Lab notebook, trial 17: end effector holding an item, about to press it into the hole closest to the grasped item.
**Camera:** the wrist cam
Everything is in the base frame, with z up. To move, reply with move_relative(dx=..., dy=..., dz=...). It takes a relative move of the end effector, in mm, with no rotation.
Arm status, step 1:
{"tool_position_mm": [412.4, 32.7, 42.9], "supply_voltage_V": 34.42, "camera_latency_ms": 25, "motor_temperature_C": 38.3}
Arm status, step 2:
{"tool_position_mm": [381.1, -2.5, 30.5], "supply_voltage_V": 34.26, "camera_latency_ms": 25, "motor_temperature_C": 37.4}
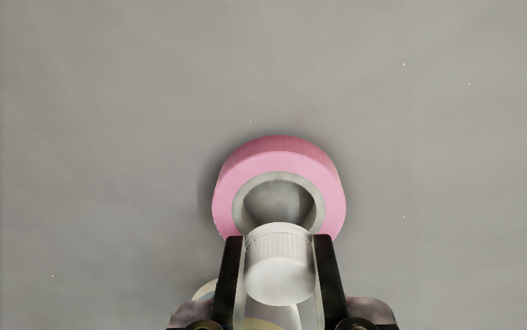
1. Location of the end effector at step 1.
[412.4, 32.7, 42.9]
